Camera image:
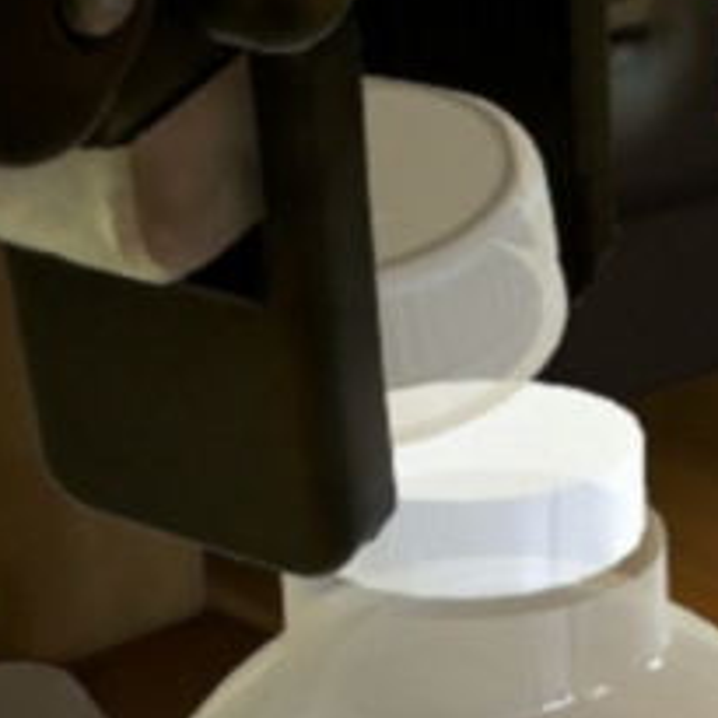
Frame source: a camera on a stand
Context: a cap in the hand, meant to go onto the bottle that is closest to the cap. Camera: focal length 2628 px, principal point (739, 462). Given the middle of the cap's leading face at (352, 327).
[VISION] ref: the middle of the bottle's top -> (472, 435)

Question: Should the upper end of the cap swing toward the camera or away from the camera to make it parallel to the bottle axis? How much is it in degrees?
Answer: Away, 16 degrees
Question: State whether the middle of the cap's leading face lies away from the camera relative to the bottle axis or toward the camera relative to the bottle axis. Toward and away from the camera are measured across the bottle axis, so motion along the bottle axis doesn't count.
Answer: Away
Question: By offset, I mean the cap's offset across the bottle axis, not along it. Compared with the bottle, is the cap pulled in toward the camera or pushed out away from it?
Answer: Pushed out
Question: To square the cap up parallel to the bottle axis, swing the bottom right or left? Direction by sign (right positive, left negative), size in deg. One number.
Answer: -5
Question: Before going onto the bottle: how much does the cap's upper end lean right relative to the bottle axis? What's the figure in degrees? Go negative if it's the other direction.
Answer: -5
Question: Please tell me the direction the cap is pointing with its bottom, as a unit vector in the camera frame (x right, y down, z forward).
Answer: [0.05, 0.79, 0.61]
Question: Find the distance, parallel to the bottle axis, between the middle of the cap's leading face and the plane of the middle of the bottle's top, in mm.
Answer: 6.2 mm
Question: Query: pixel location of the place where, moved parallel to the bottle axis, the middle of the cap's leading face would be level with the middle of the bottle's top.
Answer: (357, 417)
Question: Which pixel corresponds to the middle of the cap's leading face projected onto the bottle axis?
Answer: (468, 343)
